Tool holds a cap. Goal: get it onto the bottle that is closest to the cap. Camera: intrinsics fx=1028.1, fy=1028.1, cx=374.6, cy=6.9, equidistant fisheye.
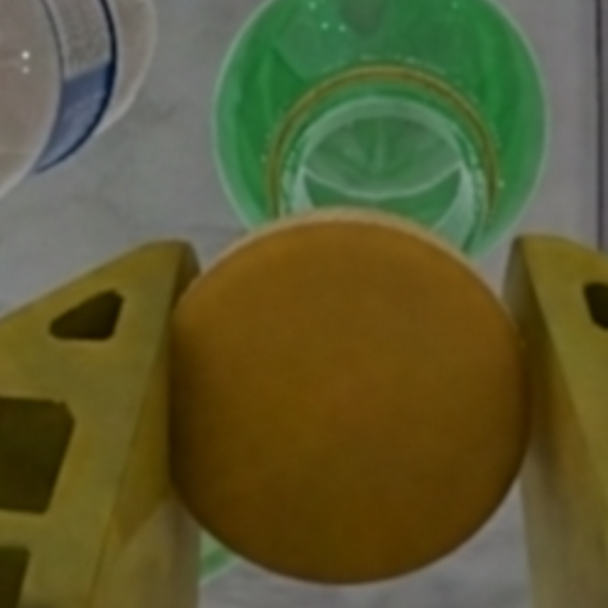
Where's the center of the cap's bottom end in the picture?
(343, 378)
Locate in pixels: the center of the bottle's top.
(383, 205)
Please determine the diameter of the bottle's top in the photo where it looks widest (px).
209 px
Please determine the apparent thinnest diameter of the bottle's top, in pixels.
198 px
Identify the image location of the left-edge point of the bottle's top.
(278, 202)
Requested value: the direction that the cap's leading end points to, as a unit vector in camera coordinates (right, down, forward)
[-0.01, 0.14, 0.99]
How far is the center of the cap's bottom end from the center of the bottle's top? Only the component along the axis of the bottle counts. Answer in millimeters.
Hard to tell when looking along the axis: probably 27 to 40 mm. A side view would help.
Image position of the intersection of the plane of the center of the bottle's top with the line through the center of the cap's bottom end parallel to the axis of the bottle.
(352, 255)
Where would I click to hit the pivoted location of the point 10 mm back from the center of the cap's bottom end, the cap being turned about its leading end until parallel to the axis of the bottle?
(339, 429)
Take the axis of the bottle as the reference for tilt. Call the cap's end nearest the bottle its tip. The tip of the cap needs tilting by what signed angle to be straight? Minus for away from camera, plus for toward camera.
+11°
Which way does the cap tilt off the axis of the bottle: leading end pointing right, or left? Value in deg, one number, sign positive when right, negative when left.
0
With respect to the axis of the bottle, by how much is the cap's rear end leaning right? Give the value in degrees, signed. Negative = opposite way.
0
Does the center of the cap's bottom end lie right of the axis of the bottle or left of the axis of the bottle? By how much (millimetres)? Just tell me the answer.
Left, 4 mm
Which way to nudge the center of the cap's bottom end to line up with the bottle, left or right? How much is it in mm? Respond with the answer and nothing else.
Right, 4 mm
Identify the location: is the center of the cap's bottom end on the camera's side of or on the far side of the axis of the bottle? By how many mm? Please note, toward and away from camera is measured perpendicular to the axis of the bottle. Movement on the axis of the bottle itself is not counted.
Far side, 6 mm
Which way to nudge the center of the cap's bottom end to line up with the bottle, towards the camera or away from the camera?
Towards
